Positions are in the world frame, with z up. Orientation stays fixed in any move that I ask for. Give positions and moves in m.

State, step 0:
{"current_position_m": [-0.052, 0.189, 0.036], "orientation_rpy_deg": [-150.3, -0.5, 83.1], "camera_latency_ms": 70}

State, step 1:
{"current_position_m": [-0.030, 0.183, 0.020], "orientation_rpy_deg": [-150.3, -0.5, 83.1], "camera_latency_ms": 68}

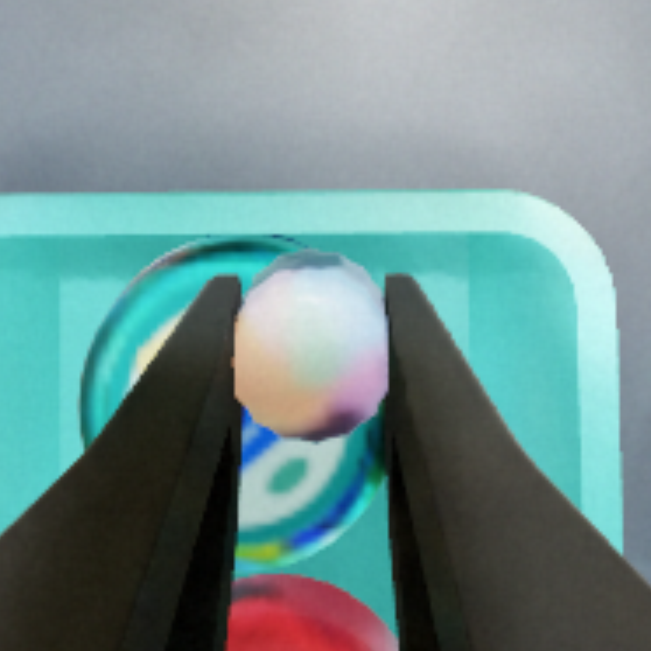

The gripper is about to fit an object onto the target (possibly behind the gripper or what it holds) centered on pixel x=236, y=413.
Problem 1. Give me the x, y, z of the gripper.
[-0.030, 0.183, 0.020]
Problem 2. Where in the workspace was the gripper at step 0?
[-0.052, 0.189, 0.036]
